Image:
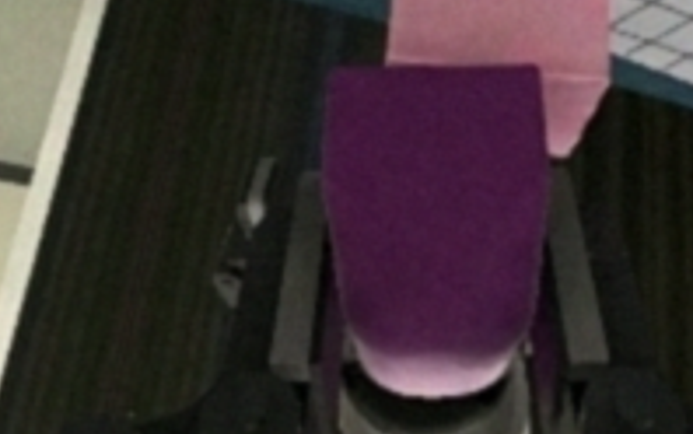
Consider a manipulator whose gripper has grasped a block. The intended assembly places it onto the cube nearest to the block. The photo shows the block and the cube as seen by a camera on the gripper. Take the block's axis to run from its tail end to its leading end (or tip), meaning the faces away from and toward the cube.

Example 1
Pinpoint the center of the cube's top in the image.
(486,115)
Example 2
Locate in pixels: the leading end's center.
(434,150)
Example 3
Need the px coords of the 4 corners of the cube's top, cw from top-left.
(382,61), (612,83), (570,159), (387,141)
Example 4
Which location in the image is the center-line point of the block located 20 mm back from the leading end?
(436,264)
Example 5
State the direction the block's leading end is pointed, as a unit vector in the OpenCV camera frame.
[0.00, -0.88, 0.48]
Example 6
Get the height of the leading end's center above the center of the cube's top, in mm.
4.2
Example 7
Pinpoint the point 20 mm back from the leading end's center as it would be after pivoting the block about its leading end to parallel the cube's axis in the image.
(422,265)
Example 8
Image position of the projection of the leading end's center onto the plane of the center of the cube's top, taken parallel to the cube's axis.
(436,128)
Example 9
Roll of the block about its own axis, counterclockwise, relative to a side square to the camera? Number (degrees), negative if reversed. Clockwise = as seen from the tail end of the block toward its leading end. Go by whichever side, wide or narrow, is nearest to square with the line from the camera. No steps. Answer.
-1
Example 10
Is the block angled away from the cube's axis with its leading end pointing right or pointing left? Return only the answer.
left
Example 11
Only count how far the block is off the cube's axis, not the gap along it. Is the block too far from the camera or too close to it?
Too far from the camera, by 8.1 mm.
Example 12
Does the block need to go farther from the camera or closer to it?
Closer to the camera, by 8.1 mm.
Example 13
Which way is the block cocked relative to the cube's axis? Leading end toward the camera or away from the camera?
away
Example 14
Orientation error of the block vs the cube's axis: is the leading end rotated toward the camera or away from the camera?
away
